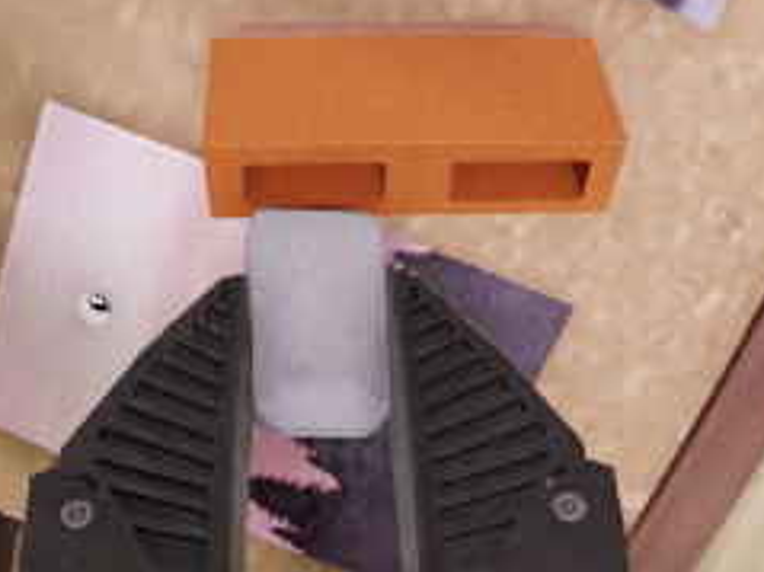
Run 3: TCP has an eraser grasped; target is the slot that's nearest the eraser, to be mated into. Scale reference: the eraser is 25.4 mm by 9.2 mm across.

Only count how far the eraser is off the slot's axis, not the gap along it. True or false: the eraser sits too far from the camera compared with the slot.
True
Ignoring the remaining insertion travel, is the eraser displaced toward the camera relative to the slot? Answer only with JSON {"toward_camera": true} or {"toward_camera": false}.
{"toward_camera": false}
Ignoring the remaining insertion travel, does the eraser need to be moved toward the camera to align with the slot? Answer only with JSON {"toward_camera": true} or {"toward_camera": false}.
{"toward_camera": true}
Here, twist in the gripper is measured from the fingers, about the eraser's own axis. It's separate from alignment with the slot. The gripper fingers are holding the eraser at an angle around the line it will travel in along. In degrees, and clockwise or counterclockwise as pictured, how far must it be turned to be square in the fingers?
8 degrees, counterclockwise
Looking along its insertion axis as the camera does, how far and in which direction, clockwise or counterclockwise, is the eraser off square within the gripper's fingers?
It's 8° clockwise off square in the fingers.
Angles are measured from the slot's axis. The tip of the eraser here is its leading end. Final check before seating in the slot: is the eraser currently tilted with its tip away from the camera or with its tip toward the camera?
It is tilted with its tip 8° toward the camera.
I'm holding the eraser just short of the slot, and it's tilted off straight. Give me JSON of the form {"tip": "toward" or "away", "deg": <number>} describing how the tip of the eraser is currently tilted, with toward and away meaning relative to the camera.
{"tip": "toward", "deg": 8}
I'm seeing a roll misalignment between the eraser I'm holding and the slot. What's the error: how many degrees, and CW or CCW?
8° CW
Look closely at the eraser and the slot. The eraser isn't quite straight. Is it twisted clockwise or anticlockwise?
clockwise
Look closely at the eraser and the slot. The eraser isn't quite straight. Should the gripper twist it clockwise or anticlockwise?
anticlockwise
